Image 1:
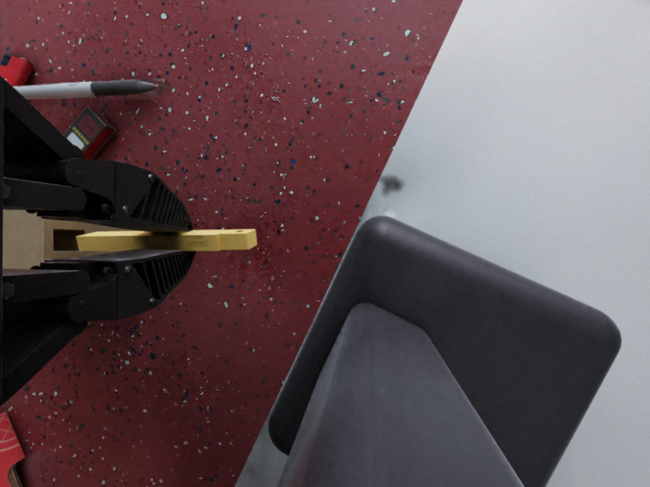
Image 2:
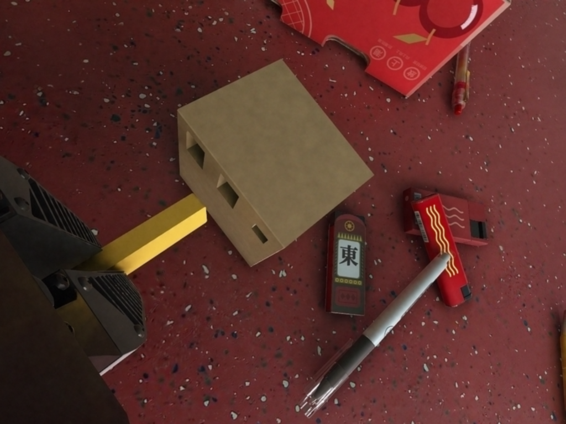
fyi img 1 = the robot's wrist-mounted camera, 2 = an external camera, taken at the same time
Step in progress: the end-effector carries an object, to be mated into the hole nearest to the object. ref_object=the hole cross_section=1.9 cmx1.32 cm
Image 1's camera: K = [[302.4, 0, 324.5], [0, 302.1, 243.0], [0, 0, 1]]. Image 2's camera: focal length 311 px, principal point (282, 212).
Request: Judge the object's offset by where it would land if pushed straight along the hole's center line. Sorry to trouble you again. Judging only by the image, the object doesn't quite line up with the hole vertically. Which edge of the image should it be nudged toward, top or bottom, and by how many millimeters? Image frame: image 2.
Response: Bottom, 0.7 mm

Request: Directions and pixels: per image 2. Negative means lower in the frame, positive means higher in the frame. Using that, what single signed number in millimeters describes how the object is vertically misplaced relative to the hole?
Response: +0.7 mm

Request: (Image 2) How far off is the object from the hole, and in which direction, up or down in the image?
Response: 0.7 mm up

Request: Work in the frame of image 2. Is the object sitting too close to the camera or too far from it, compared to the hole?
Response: Too close

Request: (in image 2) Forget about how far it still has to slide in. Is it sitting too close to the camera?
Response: Yes

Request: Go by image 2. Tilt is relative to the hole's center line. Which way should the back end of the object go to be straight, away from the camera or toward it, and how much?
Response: Away from the camera, 3 degrees.

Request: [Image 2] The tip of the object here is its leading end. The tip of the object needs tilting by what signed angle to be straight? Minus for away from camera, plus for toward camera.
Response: +3°
